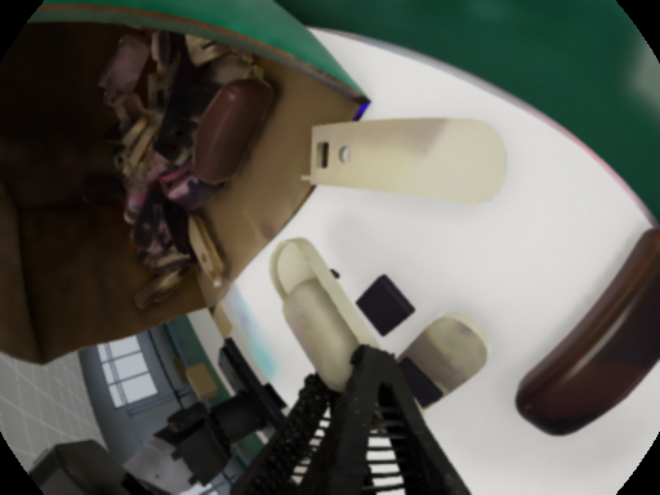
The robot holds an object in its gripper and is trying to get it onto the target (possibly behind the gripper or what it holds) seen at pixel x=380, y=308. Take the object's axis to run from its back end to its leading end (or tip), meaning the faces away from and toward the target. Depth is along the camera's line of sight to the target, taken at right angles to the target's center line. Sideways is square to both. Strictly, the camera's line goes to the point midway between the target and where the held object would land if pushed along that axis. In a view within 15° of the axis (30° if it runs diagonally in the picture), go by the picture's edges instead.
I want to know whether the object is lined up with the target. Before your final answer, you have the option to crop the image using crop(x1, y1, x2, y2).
crop(130, 110, 470, 450)
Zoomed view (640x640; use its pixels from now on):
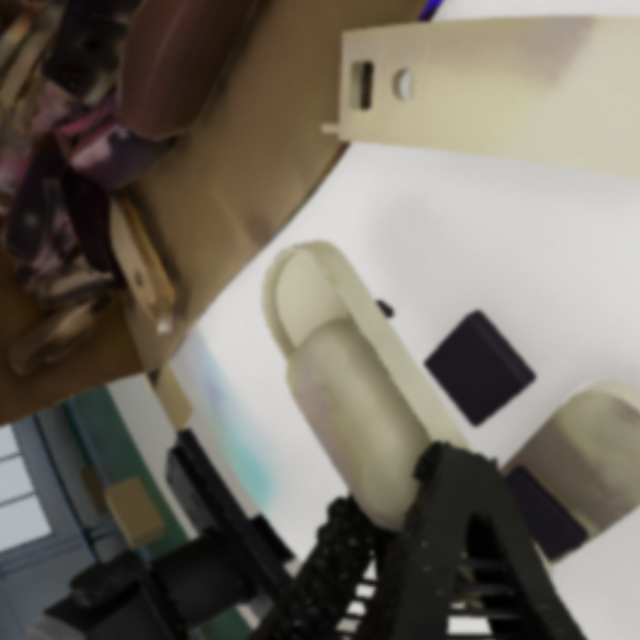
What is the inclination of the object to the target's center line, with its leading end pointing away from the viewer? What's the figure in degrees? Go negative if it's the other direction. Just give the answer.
0.2
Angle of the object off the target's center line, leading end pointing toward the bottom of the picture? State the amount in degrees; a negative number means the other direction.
-0.5
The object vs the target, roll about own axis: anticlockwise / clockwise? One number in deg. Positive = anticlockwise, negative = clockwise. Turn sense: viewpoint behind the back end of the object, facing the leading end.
-7.3
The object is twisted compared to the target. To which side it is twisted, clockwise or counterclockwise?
Clockwise
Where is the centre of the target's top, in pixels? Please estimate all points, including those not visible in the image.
(470, 374)
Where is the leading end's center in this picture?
(405, 437)
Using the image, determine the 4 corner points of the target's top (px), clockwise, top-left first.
(466, 313), (528, 387), (474, 430), (420, 362)
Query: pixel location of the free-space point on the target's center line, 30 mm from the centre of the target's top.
(404, 417)
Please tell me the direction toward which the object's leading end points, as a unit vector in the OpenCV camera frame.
[0.68, -0.19, 0.71]
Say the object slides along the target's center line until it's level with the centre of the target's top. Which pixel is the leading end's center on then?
(479, 386)
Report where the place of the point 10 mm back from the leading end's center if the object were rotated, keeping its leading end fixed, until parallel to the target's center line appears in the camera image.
(377, 455)
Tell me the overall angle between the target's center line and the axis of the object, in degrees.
0.5°
